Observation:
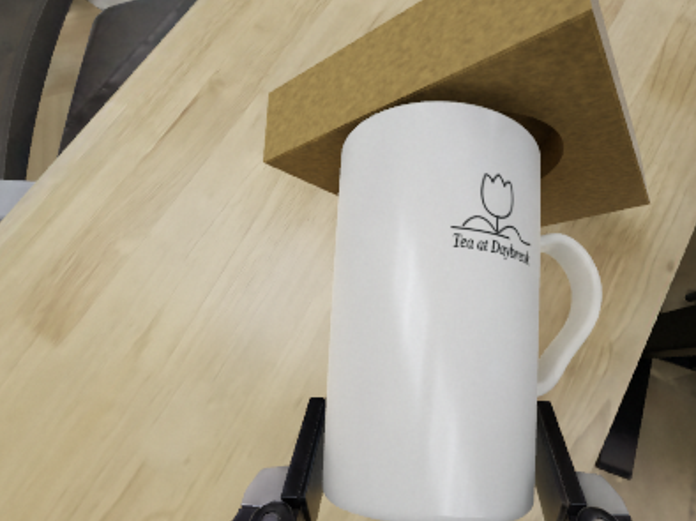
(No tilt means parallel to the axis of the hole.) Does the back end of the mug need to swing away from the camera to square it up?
Yes
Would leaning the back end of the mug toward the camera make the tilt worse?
Yes
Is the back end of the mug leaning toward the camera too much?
Yes
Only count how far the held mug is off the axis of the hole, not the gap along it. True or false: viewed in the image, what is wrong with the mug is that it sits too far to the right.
False
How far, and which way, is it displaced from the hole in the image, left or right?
13 mm left
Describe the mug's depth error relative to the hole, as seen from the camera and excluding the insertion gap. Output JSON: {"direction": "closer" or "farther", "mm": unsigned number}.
{"direction": "closer", "mm": 18}
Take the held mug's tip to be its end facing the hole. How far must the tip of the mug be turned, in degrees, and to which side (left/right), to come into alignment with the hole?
4 degrees, left
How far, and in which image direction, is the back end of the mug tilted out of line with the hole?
4° to the left
